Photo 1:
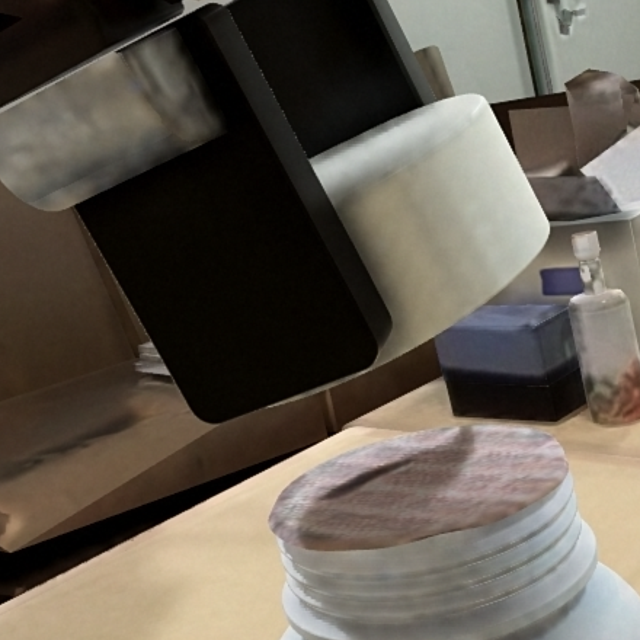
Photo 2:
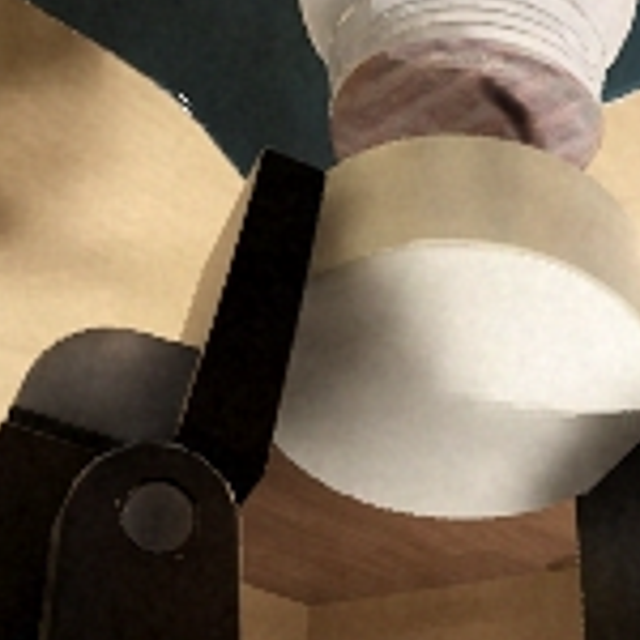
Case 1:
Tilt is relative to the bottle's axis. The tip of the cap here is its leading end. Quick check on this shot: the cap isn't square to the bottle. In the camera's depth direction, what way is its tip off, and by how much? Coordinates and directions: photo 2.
Away from the camera, 15°
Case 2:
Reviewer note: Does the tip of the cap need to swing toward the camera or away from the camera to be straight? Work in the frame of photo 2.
The tip needs to swing 15° toward the camera.
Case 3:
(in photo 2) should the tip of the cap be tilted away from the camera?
no
